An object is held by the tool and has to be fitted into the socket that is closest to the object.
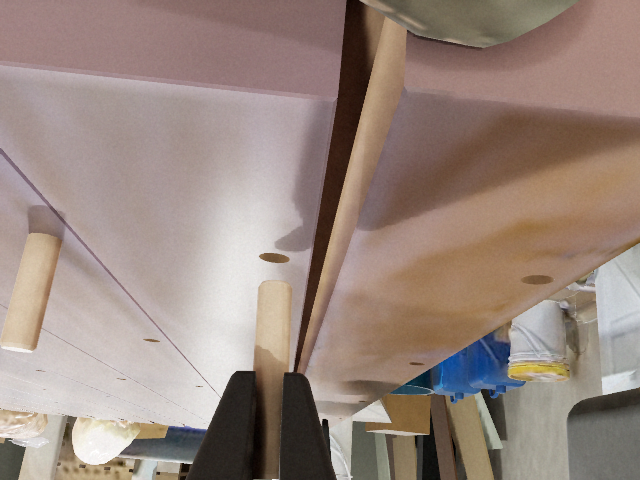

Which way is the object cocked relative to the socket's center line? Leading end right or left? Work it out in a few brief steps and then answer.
Leading end at [275, 284]
30 mm back along its center line: [265, 479]
If it were straight, that would be at [252, 478]
The difference has a component of 12.7 px right
At about 6.78 px/mm, that's 12.7 / 6.78 = 1.9 mm
Its tail end leans asin(1.9 / 30) = 4° that way, so its leading end points left
Answer: Left
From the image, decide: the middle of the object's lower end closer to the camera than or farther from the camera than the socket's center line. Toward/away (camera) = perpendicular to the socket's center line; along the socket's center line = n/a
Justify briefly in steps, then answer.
Leading end at [275, 284], socket at [274, 258]
Gap along the axis ≈ 5.4 mm
Pushed straight in, it lands at [279, 253]
Its miss has a component of 5.4 px closer to the camera
Scale that way ≈ 1.84 px/mm
Offset = 5.4 / 1.84 = 2.9 mm
Answer: Closer
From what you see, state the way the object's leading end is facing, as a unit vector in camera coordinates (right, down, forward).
[0.02, -0.93, 0.36]
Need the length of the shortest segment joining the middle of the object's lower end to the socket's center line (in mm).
3.0 mm
